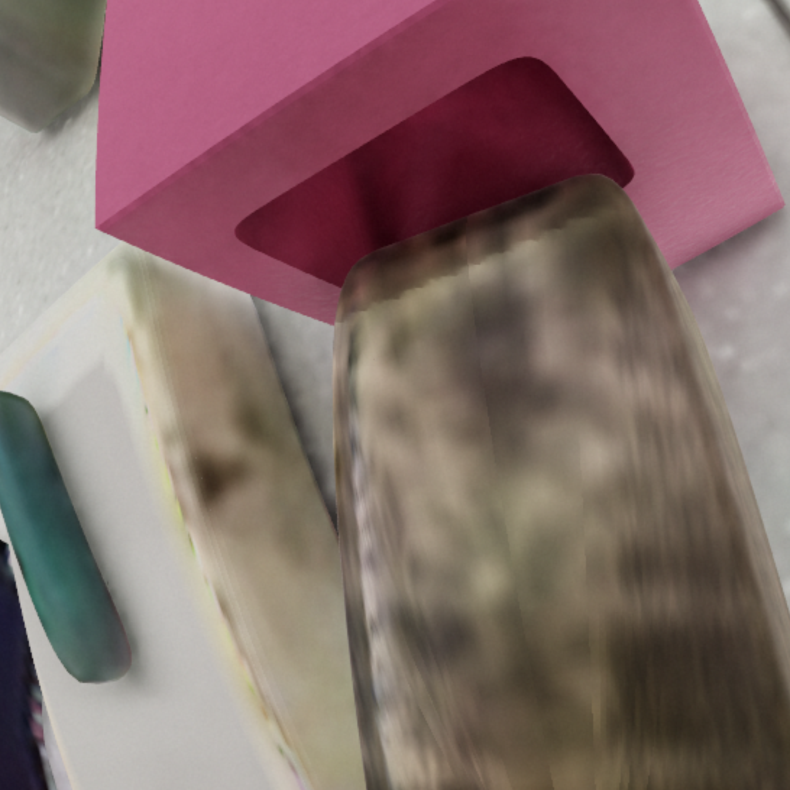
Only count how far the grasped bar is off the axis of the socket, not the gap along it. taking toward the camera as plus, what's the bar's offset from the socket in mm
-17 mm
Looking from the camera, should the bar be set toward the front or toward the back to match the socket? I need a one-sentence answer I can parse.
It should be set toward the front.
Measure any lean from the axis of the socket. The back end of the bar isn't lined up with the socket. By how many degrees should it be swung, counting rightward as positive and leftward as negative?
+8°
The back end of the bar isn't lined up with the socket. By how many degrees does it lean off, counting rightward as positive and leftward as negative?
-8°
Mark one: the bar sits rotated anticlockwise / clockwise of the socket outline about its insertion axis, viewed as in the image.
clockwise
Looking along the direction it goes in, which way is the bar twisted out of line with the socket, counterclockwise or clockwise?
It's twisted 5° clockwise out of line.
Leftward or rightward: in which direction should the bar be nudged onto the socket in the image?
Leftward
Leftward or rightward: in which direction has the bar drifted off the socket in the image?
Rightward
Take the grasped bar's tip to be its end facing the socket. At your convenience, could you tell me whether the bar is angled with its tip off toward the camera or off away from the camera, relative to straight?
Away
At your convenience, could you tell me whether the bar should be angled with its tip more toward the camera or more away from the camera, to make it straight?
Toward
